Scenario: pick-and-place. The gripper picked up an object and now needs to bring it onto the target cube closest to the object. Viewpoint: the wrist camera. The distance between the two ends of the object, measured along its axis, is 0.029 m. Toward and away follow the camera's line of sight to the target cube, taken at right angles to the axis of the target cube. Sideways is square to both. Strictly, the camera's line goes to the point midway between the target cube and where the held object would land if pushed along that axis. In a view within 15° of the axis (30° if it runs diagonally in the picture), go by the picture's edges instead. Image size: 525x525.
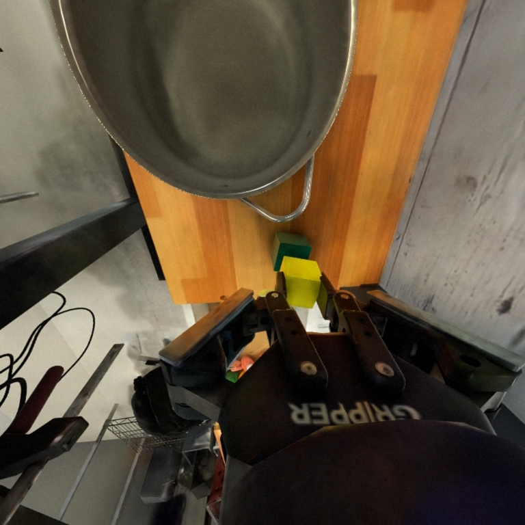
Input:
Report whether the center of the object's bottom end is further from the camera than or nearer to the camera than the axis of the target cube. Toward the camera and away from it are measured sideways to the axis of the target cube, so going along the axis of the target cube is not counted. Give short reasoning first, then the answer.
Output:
Leading end at x=295, y=271, target cube at x=292, y=259
Gap along the axis ≈ 7.6 mm
Pushed straight on, it lands at x=294, y=267
Its miss has a component of 7.8 px further from the camera
Scale that way ≈ 0.93 px/mm
Offset = 7.8 / 0.93 = 8.4 mm
Answer: Further

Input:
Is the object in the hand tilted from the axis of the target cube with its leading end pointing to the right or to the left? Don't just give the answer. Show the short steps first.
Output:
Leading end at x=295, y=271
20 mm back along its center line: x=298, y=285
If it were straight, that would be at x=301, y=284
The difference has a component of 2.6 px to the left
At about 1.24 px/mm, that's 2.6 / 1.24 = 2.1 mm
Its tail end leans asin(2.1 / 20) = 6° that way, so its leading end points to the right
Answer: Right

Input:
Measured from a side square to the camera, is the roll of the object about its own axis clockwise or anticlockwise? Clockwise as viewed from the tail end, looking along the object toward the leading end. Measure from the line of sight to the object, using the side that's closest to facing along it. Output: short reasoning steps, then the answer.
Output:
Across its leading end, its midline runs from x=280, y=269 to x=311, y=274
Square to the camera, that would run from x=279, y=274 to x=311, y=268
So it's rolled about 25° clockwise
Answer: Clockwise

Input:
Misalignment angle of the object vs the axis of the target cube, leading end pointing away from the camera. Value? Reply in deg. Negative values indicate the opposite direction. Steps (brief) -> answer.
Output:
If it were straight, the object would be seen about 34° from end-on
It's seen about 36° from end-on
Its tail end leans 36 - 34 = 2° further from the camera, so its leading end points nearer to the camera
Answer: -2

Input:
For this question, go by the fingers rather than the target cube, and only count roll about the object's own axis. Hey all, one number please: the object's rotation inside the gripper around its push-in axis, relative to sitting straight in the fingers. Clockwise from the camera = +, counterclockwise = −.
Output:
11°

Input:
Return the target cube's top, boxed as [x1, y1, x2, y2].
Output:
[273, 242, 312, 275]

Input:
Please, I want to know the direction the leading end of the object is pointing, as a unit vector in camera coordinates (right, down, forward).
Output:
[0.02, -0.54, 0.84]

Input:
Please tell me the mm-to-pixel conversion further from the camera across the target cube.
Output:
0.9
